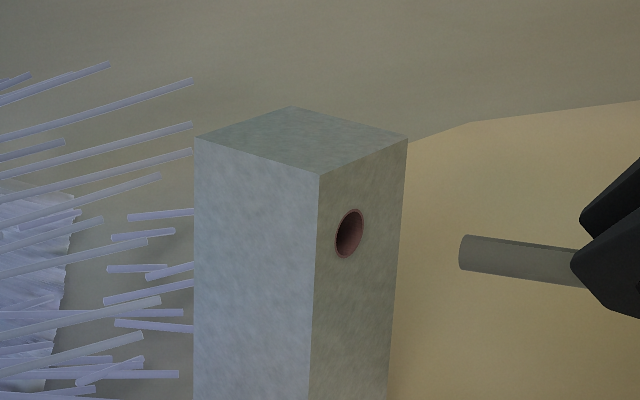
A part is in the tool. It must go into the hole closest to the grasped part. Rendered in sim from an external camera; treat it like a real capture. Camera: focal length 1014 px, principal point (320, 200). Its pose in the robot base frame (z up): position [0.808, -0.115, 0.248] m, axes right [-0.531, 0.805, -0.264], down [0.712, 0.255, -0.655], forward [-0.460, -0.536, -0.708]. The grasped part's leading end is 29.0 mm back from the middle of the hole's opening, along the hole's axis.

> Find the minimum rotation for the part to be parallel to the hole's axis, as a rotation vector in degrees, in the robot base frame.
[3, 0, -13]
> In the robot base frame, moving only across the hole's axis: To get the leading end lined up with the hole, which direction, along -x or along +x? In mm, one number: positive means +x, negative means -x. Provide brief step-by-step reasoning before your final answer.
Move toward the bottom of the picture ≈ 4.1 mm, along [0.85, 0.00, -0.53]
Move to the far side ≈ -0.1 mm, along [-0.53, 0.00, -0.85]
x: 4.1 × 0.85 + -0.1 × -0.53 = 3.5 mm
=> 3.5
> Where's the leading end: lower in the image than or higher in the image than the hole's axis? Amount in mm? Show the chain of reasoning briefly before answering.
Leading end at (463, 251), hole at (349, 233)
Gap along the axis ≈ 29.0 mm
Pushed straight in, it lands at (355, 217)
Its miss has a component of 17.3 px toward the top of the picture
Scale that way ≈ 4.23 px/mm
Offset = 17.3 / 4.23 = 4.1 mm
=> Higher, 4.1 mm
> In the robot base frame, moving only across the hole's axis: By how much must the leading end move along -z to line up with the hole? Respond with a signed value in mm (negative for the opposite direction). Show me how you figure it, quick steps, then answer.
Move toward the bottom of the picture ≈ 4.1 mm, along [0.85, 0.00, -0.53]
Move to the far side ≈ -0.1 mm, along [-0.53, 0.00, -0.85]
z: 4.1 × -0.53 + -0.1 × -0.85 = -2.1 mm
=> 2.1
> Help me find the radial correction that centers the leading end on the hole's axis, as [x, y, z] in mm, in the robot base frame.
[3.5, 0.0, -2.1]
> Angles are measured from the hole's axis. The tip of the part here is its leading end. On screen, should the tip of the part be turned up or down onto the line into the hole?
up
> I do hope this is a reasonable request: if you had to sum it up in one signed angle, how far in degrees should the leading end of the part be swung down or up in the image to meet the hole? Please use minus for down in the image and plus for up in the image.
+9°
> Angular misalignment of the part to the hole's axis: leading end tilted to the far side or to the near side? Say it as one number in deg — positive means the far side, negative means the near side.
-9
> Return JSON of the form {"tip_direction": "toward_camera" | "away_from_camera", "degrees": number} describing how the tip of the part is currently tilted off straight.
{"tip_direction": "toward_camera", "degrees": 9}
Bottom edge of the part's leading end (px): (460, 269)
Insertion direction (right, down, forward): [-0.81, -0.25, 0.54]
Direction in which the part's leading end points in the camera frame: [-0.91, -0.12, 0.39]
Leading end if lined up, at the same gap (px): (457, 269)
